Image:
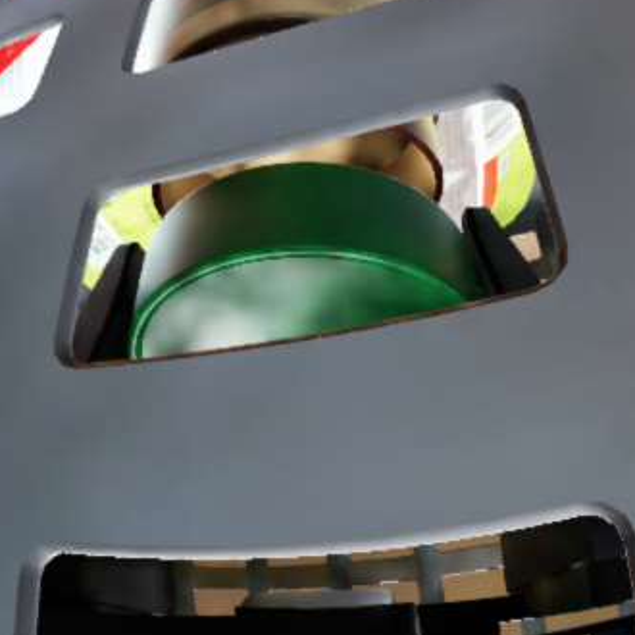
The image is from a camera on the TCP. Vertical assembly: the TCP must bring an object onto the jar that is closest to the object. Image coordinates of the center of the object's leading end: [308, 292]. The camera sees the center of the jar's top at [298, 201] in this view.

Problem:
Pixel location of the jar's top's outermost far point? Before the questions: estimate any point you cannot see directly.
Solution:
[301, 268]
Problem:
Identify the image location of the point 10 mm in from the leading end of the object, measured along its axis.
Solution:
[308, 330]
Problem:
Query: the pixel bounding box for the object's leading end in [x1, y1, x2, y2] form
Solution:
[144, 160, 471, 386]
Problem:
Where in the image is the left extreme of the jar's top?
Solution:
[153, 204]
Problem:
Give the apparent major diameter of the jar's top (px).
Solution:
293
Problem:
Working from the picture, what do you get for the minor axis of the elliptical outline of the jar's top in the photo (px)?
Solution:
160
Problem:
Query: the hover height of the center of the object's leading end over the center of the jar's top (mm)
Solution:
16.1
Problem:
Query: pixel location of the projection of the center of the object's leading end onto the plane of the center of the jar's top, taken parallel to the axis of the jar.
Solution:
[305, 223]
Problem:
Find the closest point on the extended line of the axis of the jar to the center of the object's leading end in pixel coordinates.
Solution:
[301, 273]
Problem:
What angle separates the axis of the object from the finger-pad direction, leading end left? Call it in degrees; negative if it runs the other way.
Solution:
0
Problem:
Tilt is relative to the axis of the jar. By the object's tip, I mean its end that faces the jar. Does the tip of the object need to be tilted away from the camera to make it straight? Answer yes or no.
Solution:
no
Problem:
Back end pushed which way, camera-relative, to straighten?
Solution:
Away from the camera.
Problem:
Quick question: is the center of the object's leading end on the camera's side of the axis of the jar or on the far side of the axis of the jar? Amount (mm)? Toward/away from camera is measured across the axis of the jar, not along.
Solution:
8.9 mm to the far side
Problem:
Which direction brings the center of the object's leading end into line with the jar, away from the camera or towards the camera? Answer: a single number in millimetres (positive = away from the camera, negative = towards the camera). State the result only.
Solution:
-8.9
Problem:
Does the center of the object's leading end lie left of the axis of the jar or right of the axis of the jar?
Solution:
right
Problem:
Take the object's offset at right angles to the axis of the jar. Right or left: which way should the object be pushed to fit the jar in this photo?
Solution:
It should be pushed to the left.
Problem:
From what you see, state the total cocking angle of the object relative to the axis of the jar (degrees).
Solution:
18
